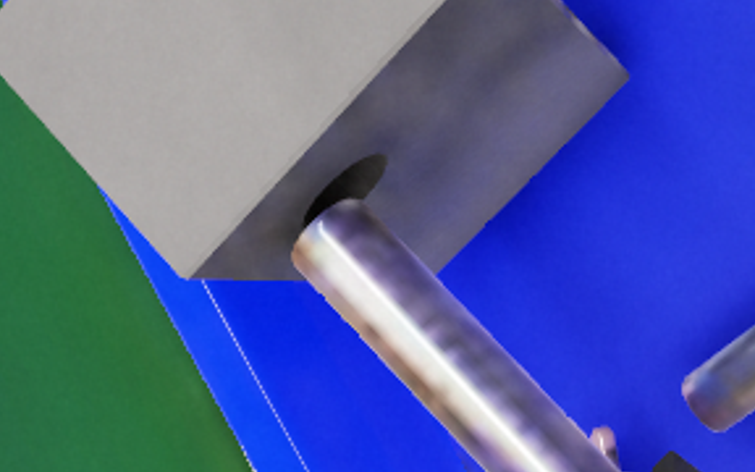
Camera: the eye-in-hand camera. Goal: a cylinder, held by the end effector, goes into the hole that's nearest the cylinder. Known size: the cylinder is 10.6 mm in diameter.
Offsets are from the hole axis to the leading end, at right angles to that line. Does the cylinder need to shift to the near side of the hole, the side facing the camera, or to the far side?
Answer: far

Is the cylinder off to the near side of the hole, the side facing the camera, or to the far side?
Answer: near

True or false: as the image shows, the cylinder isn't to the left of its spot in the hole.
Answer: False

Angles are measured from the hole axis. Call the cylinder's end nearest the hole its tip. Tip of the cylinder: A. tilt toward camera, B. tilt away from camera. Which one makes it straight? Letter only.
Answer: A

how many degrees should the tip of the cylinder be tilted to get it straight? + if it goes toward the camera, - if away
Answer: +2°
